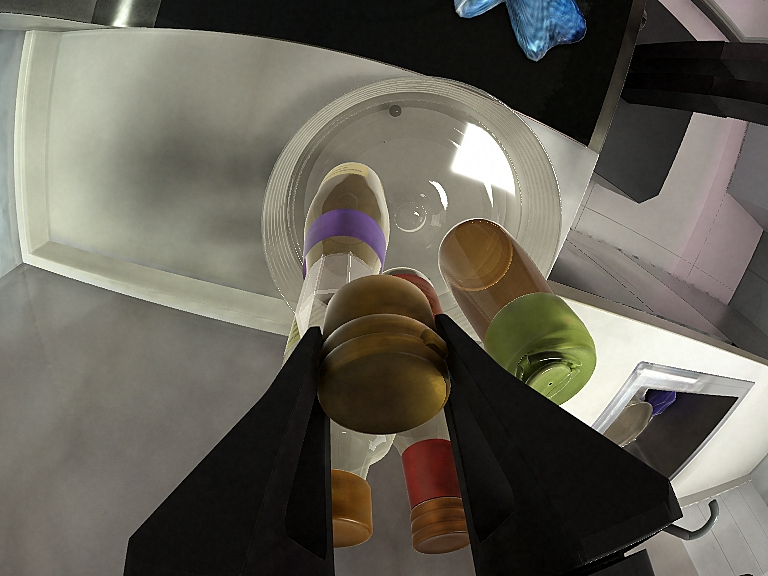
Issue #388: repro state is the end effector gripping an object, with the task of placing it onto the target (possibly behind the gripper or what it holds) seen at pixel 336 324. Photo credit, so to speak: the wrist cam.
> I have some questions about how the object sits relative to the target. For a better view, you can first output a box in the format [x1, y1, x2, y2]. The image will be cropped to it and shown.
[250, 160, 540, 450]
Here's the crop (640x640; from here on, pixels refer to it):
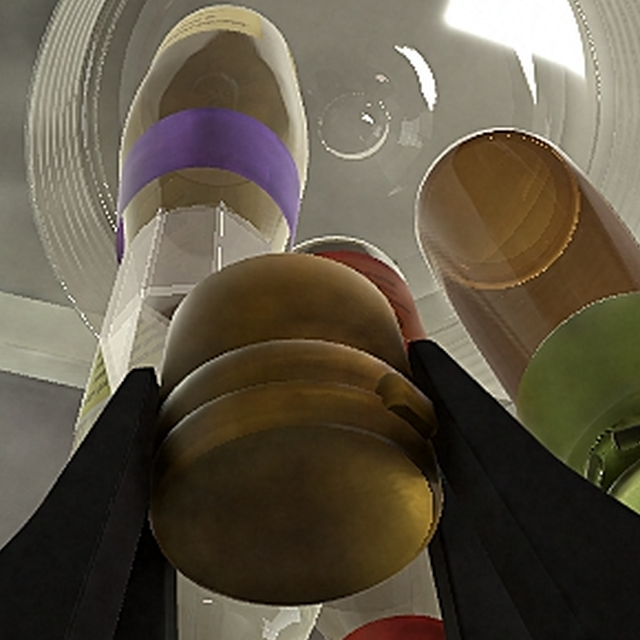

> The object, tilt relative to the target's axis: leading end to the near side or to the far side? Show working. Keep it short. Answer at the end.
If it were straight, the object would be seen about 33° from end-on
It's seen about 37° from end-on
Its rear end leans 37 - 33 = 4° to the far side, so its leading end points to the near side
Answer: Near side

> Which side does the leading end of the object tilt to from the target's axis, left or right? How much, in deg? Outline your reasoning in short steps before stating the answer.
Leading end at x=283, y=352
30 mm back along its center line: x=296, y=507
If it were straight, that would be at x=294, y=495
The difference has a component of 2.1 px right
At about 8.76 px/mm, that's 2.1 / 8.76 = 0.2 mm
Its rear end leans asin(0.2 / 30) = 0° that way
Answer: 0°

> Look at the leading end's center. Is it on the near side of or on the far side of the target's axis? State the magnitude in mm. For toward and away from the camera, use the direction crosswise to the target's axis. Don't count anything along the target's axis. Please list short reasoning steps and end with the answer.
Leading end at x=283, y=352, target at x=191, y=362
Gap along the axis ≈ 3.6 mm
Pushed straight on, it lands at x=282, y=338
Its miss has a component of 25.6 px to the near side
Scale that way ≈ 5.63 px/mm
Offset = 25.6 / 5.63 = 4.5 mm
Answer: Near side, 4.5 mm

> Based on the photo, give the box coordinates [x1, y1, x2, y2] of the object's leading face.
[165, 249, 400, 438]

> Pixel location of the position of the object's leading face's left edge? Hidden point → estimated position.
x=165, y=350

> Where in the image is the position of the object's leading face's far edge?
x=278, y=438

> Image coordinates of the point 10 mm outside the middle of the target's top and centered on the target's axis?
x=187, y=402

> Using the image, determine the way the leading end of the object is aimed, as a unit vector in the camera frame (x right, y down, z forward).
[-0.06, -0.53, 0.85]

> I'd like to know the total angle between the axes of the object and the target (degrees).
4°
